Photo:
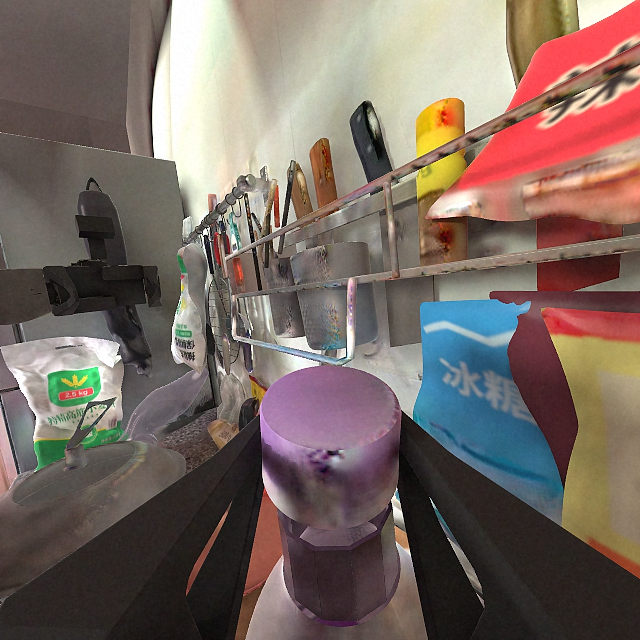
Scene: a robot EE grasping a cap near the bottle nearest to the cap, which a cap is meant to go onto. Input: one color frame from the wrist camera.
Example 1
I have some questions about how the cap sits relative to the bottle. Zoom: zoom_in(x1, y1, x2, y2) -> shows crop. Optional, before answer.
zoom_in(200, 320, 470, 590)
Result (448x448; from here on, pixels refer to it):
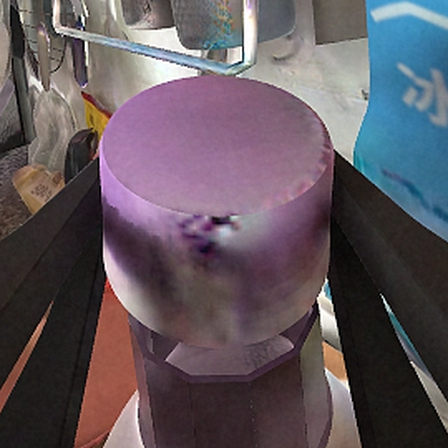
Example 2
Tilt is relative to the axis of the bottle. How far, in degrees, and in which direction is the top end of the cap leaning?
5° to the right
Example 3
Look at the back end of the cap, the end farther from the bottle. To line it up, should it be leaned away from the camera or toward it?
Away
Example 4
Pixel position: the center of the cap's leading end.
[215, 234]
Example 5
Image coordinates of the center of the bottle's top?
[222, 294]
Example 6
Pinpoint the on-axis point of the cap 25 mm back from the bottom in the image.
[215, 139]
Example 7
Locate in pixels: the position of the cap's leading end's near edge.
[225, 350]
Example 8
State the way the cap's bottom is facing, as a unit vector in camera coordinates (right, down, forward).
[0.01, 0.94, 0.33]
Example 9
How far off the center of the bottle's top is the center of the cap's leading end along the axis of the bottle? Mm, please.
14.8 mm
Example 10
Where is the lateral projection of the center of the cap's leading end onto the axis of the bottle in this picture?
[215, 234]
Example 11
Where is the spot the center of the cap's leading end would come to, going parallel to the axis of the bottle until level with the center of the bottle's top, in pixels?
[222, 294]
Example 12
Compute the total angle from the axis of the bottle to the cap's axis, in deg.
14°
